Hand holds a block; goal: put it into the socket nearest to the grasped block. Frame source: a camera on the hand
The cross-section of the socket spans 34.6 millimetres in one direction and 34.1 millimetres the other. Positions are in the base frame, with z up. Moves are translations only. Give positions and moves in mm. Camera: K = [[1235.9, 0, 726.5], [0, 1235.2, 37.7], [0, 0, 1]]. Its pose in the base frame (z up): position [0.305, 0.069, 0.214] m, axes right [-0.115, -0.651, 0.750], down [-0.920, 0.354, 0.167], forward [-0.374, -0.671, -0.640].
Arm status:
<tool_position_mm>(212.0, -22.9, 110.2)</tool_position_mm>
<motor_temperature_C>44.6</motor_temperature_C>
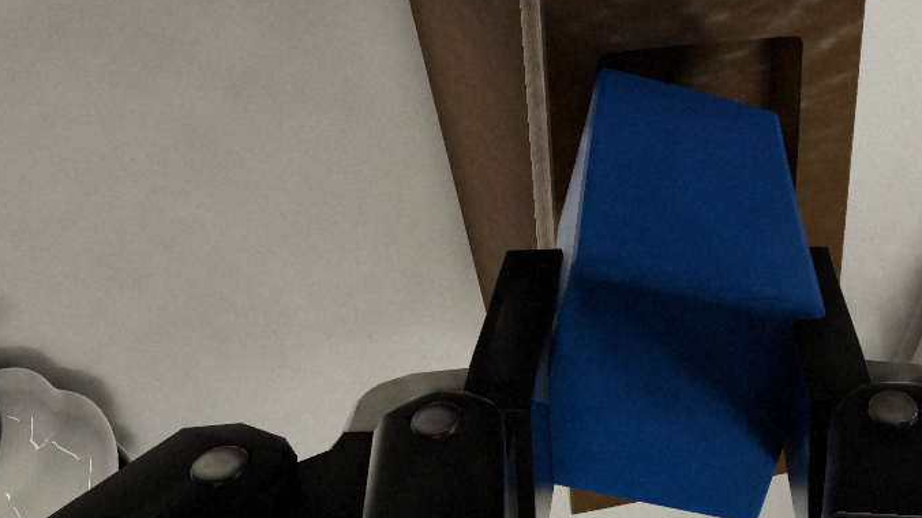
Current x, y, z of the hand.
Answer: (212.0, -22.9, 110.2)
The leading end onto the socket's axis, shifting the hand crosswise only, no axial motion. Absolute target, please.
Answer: (213.6, -28.7, 114.7)
